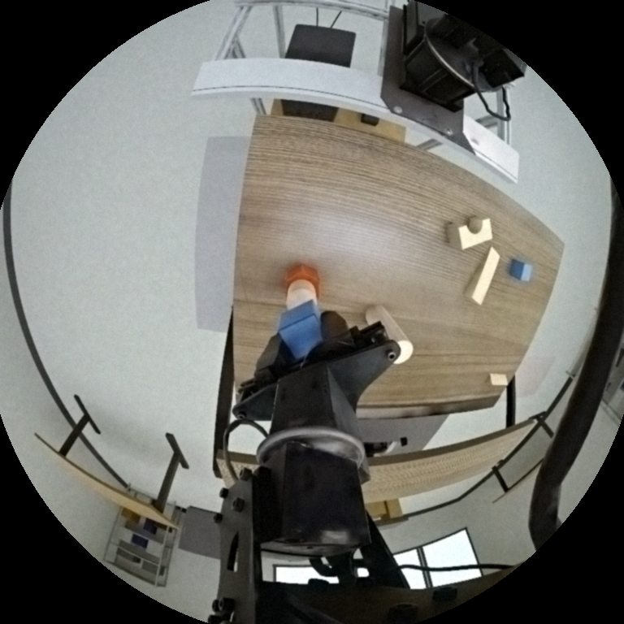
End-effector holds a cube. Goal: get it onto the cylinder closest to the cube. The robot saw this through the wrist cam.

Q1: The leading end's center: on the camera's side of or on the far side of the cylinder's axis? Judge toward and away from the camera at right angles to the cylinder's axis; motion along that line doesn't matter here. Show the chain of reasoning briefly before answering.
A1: Leading end at (304, 320), cylinder at (301, 303)
Gap along the axis ≈ 30.3 mm
Pushed straight on, it lands at (303, 306)
Its miss has a component of 2.7 px away from the camera
Scale that way ≈ 0.99 px/mm
Offset = 2.7 / 0.99 = 2.7 mm
Final answer: far side
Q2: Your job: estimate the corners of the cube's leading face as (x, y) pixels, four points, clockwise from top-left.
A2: (279, 314), (312, 298), (327, 326), (296, 340)
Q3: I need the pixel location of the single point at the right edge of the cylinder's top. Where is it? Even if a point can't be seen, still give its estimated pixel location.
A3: (317, 302)
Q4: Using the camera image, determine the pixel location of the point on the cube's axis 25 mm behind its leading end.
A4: (304, 335)
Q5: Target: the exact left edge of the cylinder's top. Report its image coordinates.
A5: (286, 303)
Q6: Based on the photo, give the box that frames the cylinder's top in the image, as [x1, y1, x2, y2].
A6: [286, 288, 316, 317]
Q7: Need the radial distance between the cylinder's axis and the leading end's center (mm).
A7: 3.2 mm
